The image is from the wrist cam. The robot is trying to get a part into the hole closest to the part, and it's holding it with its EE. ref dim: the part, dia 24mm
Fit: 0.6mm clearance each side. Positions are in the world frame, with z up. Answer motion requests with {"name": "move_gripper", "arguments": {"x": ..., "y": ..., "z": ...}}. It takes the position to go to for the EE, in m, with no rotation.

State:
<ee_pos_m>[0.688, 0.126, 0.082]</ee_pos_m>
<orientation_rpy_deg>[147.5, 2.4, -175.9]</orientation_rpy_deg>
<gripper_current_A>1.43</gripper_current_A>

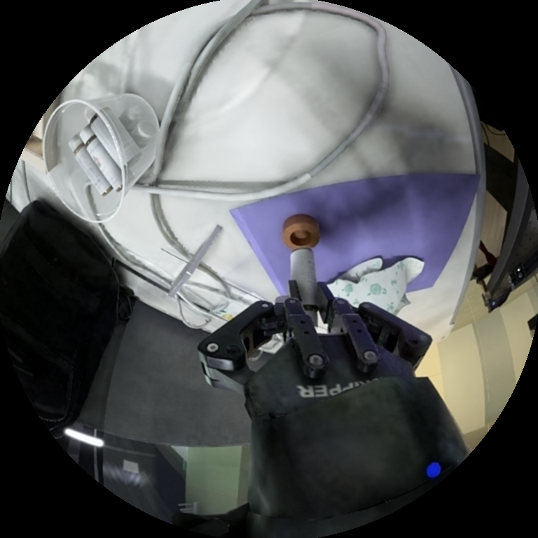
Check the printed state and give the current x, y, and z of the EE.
[0.688, 0.126, 0.082]
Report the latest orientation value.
[147.5, 2.4, -175.9]
